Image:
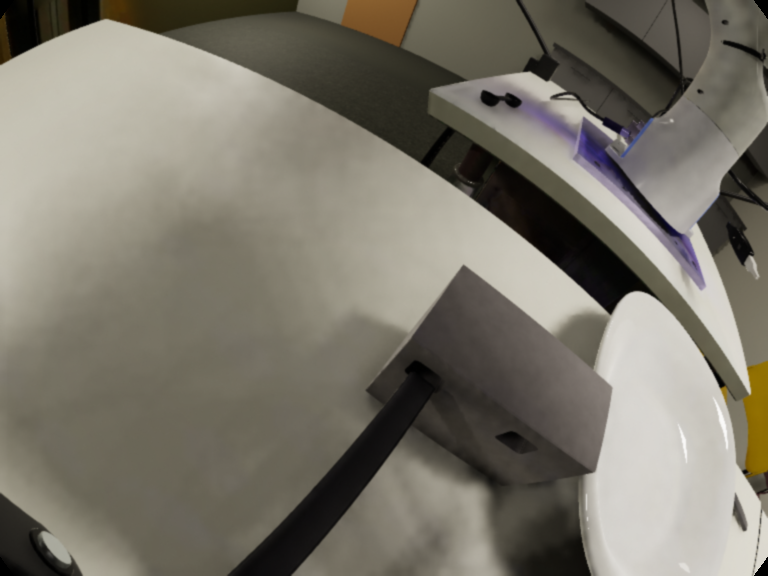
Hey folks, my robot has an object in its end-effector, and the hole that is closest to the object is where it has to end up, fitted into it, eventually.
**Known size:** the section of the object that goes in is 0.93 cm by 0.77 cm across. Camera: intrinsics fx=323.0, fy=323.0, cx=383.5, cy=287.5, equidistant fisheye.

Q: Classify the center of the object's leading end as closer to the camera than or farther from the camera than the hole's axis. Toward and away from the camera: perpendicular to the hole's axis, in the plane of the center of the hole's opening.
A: Closer

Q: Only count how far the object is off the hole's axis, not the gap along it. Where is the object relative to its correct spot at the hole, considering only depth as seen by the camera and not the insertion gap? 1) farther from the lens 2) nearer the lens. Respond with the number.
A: 2

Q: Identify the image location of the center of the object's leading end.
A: x=421, y=382

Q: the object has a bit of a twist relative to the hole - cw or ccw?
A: ccw

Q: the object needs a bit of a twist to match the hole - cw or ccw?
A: cw

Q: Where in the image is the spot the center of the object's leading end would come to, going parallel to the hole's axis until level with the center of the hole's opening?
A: x=426, y=374

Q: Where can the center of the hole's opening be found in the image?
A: x=425, y=377

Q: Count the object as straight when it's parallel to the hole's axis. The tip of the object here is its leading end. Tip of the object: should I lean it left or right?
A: Left.

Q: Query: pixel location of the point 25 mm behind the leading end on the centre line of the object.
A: x=369, y=450

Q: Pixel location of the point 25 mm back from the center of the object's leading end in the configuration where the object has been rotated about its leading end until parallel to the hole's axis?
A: x=373, y=452

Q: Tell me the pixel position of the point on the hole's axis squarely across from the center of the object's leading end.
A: x=420, y=385

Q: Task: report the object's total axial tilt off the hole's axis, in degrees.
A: 3
